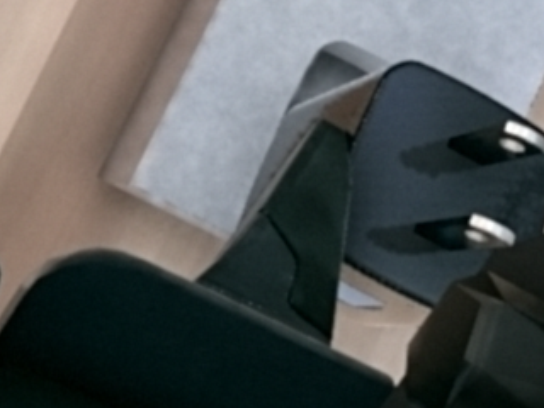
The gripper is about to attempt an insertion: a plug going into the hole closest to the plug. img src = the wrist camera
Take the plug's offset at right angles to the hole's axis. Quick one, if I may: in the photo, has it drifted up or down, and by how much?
Down, 12 mm

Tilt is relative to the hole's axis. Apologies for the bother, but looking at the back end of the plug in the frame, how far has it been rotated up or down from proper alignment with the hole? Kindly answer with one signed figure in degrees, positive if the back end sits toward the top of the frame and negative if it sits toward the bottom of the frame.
+8.4°

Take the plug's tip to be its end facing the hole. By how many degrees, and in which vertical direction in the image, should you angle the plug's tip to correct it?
8.4° up

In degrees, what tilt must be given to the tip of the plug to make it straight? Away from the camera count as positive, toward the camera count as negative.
+2.0°

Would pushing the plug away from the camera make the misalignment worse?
No
